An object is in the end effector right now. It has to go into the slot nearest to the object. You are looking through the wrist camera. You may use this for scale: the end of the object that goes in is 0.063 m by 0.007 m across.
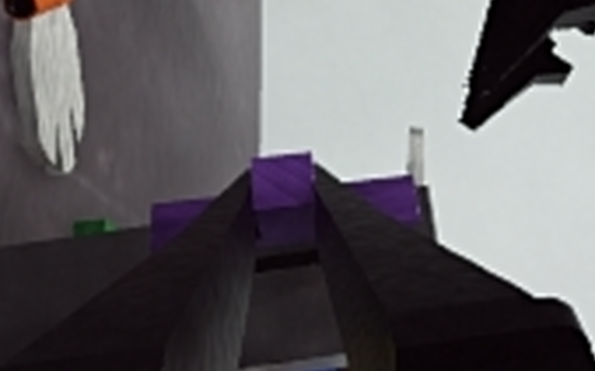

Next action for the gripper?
Tilt the object's back end 7 deg to the left, pivoting on its leading end. Shift the object 7.7 mm to the left and 1.5 mm toward the top of the picture. Then push it straight in.
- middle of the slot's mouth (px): [274, 255]
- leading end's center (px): [293, 254]
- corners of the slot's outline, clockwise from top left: [175, 254], [370, 226], [373, 255], [175, 285]
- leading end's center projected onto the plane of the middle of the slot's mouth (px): [297, 260]
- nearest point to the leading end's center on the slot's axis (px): [269, 250]
